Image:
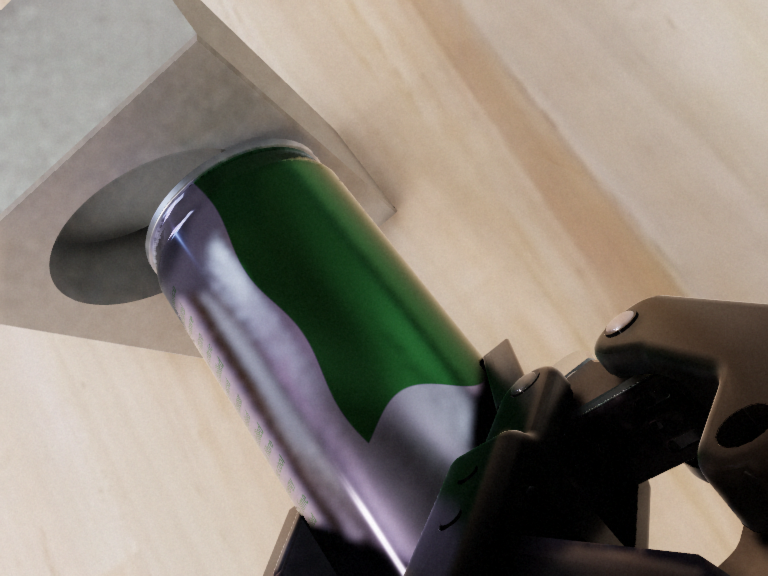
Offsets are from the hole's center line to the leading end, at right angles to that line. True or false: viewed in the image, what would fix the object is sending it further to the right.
False
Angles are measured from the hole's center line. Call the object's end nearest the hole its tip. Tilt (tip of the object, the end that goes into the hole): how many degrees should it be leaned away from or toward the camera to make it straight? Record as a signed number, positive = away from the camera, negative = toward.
-4°
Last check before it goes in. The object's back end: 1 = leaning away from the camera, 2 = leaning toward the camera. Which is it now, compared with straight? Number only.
2
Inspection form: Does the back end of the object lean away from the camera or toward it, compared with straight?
The back end leans 4° toward the camera.
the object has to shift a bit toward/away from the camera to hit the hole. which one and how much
toward, 7.0 mm
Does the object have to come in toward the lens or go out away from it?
in
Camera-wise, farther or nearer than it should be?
Farther
